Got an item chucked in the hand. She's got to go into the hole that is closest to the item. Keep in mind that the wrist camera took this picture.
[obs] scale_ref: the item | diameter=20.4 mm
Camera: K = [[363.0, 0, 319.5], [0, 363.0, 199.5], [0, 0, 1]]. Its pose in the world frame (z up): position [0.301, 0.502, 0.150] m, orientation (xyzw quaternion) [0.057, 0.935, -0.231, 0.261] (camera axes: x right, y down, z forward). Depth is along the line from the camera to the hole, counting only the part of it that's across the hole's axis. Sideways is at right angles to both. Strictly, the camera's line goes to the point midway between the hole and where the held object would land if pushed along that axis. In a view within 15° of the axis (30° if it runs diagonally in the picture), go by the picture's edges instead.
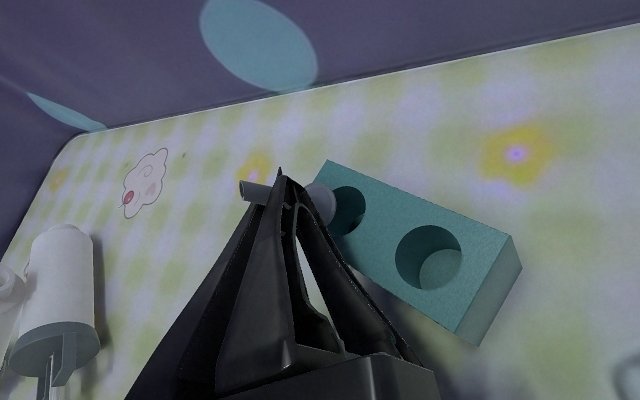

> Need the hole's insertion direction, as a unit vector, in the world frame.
[0.00, 0.00, -1.00]

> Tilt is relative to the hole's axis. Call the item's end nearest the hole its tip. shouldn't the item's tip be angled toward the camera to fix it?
yes

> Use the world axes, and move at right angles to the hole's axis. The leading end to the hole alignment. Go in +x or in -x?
-x

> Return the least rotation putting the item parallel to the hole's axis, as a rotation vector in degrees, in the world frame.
[17, -1, 0]

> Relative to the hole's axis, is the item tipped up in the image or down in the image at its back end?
down

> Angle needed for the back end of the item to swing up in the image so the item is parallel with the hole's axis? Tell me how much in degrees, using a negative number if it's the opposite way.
12

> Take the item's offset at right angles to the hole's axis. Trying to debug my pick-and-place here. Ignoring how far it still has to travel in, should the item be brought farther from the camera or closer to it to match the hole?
Closer
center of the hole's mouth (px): [340, 210]
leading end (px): [315, 206]
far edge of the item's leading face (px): [299, 194]
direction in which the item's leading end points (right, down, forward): [0.51, 0.13, 0.85]
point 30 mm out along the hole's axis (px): [301, 179]
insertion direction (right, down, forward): [0.52, 0.40, 0.76]
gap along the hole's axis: 5.3 mm
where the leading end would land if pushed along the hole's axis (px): [321, 211]
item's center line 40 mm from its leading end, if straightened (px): [254, 161]
